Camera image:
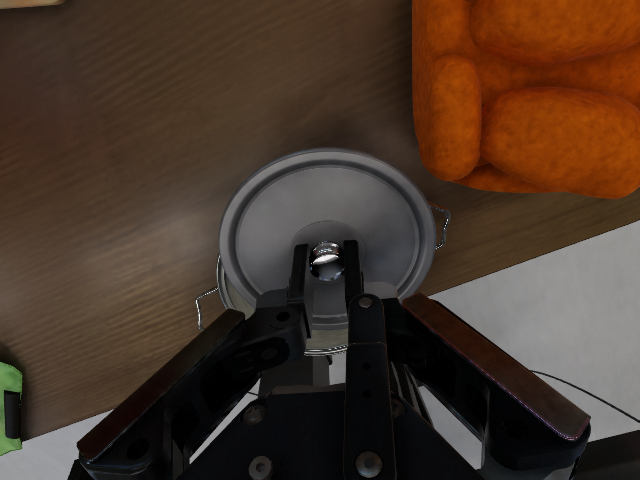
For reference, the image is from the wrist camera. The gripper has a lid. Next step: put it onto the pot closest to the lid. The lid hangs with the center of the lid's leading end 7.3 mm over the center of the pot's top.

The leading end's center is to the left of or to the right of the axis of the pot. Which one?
Right
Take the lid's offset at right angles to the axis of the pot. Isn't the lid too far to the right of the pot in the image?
Yes
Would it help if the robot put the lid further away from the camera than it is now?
Yes
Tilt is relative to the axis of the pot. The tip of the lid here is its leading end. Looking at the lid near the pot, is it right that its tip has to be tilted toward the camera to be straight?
No
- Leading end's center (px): (327, 244)
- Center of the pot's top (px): (315, 282)
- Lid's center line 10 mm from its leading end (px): (328, 256)
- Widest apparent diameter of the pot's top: 200 px
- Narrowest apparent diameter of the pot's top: 166 px
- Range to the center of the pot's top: 21.0 cm
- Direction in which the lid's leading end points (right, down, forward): [-0.01, -0.54, 0.84]
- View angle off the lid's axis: 33°
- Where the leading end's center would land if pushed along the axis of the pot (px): (327, 236)
